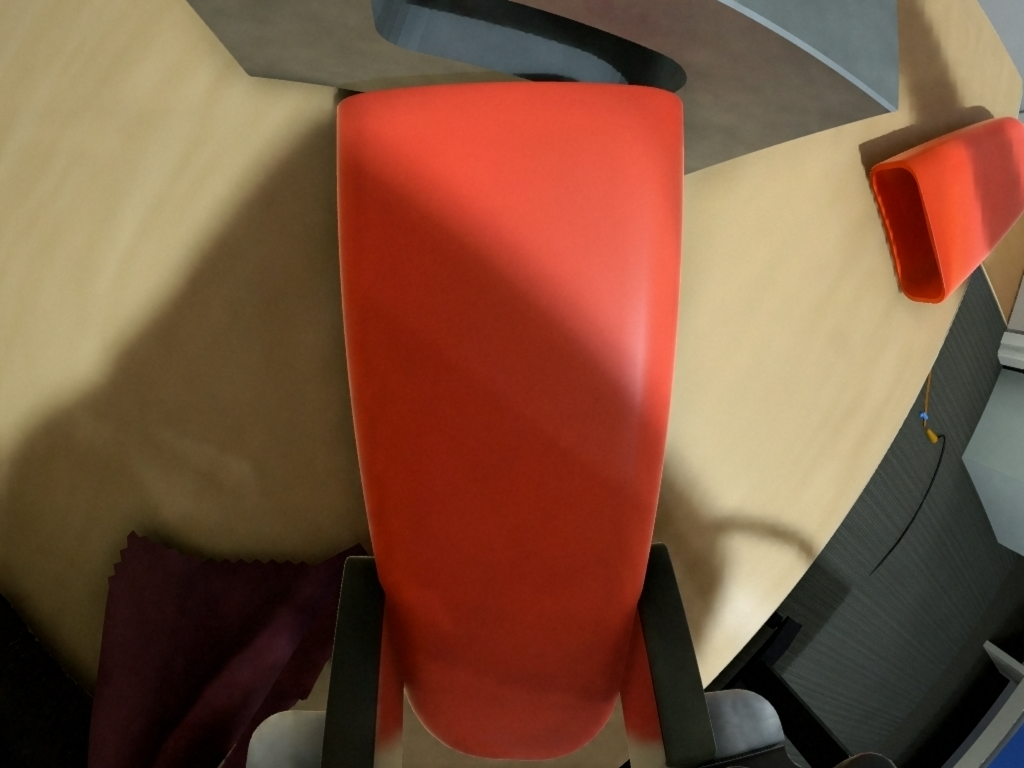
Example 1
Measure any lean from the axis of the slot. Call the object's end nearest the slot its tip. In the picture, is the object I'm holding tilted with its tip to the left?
Yes

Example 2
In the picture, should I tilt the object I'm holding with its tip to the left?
No

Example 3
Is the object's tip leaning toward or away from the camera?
It's leaning toward the camera.

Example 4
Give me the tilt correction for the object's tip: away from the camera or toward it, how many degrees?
Away from the camera, 6°

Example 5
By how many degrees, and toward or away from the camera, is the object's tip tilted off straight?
6 degrees, toward the camera.

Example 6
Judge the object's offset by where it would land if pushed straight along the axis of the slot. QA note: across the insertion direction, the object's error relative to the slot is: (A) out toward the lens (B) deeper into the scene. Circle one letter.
A

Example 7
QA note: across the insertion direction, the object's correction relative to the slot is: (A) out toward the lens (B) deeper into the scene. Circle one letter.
B

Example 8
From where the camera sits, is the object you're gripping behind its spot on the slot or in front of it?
In front
